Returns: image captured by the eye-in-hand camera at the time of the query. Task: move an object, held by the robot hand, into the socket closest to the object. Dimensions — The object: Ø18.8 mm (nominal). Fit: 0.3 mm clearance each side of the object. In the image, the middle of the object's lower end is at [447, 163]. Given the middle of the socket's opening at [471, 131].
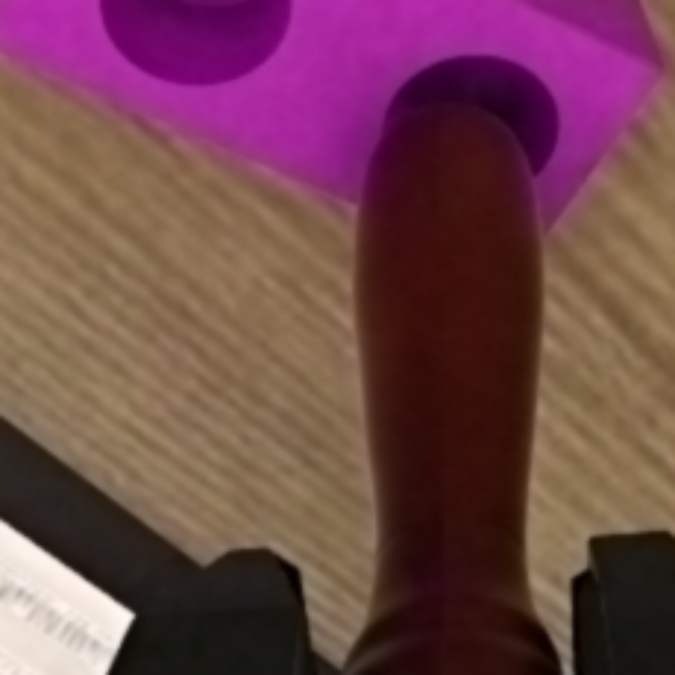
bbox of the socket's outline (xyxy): [382, 54, 558, 204]
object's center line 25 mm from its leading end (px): [448, 335]
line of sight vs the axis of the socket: 36°
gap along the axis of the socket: 3 mm
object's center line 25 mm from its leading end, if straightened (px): [463, 333]
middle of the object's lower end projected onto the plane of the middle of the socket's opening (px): [446, 148]
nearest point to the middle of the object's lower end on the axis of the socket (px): [473, 145]
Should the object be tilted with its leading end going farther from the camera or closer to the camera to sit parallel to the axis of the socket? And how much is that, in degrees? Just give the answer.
0°
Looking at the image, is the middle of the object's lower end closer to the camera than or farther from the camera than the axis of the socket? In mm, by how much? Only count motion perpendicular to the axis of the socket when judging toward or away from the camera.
2 mm farther
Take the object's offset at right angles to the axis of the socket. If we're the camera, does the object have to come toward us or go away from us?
toward us
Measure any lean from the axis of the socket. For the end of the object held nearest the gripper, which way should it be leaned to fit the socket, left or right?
right
